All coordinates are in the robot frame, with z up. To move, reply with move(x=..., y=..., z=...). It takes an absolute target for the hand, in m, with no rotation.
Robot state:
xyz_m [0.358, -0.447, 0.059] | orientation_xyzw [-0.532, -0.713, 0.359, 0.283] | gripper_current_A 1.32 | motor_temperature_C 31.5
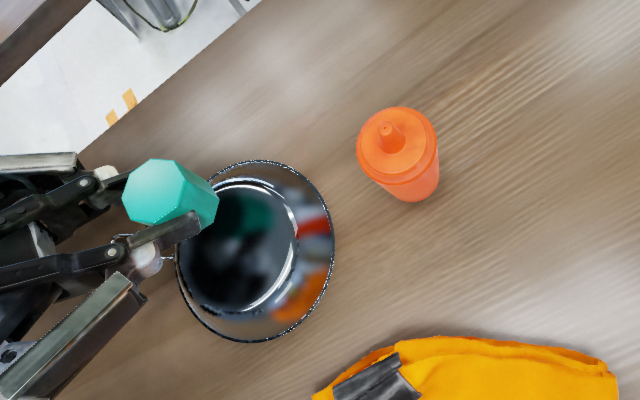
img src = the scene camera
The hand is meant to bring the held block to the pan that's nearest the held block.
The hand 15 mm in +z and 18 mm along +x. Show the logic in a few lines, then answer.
Now at [0.358, -0.447, 0.059]
Move by [0.018, 0.000, 0.015]
x: 0.358 + 0.018 = 0.376
y: -0.447 + 0.000 = -0.447
z: 0.059 + 0.015 = 0.074
=> move(x=0.376, y=-0.447, z=0.074)
